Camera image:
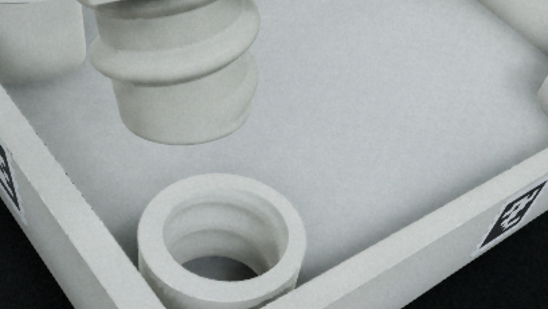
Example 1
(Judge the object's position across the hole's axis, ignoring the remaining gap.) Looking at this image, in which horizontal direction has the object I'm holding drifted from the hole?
To the left.
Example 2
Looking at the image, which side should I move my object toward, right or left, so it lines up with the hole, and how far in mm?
Right, 8.4 mm
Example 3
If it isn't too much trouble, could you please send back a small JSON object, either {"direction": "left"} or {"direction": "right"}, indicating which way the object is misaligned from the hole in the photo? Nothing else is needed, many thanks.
{"direction": "left"}
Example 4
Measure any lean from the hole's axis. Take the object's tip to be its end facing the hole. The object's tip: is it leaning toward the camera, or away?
toward
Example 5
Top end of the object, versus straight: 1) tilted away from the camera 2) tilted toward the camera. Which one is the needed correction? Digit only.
2
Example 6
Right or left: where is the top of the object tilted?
left
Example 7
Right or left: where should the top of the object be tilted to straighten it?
right
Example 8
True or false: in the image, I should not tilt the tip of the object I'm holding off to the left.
False
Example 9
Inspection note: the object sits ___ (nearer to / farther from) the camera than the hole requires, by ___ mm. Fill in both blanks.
Nearer to, 0.6 mm
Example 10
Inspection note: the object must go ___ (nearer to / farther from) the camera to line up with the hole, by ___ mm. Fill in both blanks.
Farther from, 0.6 mm
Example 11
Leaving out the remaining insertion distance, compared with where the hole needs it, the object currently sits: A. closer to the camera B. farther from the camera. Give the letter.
A
